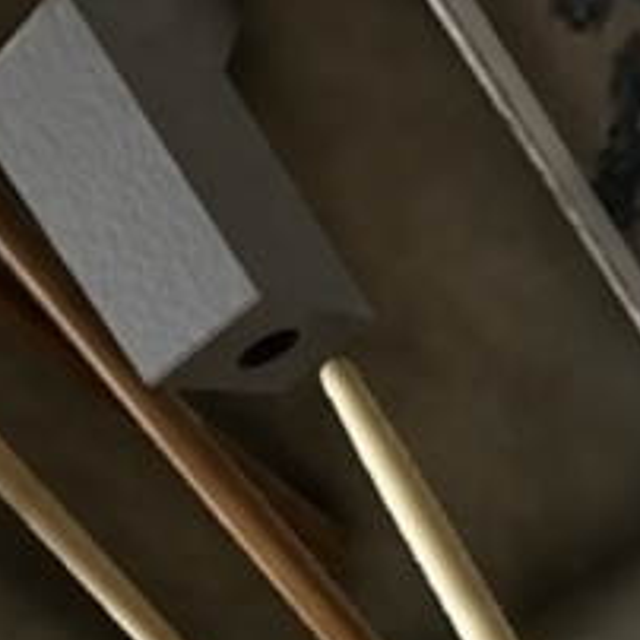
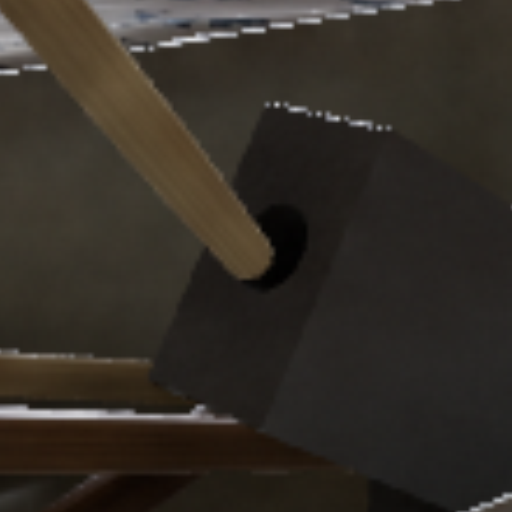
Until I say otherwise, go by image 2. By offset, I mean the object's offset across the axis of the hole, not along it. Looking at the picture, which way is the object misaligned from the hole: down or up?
Down
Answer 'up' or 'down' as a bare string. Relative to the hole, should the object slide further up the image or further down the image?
up
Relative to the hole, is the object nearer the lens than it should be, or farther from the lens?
Nearer
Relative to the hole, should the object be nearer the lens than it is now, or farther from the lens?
Farther
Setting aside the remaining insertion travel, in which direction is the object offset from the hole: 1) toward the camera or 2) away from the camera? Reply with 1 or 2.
1
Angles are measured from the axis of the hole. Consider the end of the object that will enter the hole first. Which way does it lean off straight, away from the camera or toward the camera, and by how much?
Away from the camera, 3°
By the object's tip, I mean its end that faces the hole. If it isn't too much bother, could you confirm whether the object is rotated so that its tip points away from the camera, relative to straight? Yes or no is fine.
Yes
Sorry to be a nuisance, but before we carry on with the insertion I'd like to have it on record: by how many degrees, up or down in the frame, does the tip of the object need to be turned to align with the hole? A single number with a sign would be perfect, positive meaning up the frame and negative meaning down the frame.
+17°
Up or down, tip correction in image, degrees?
Up 17°
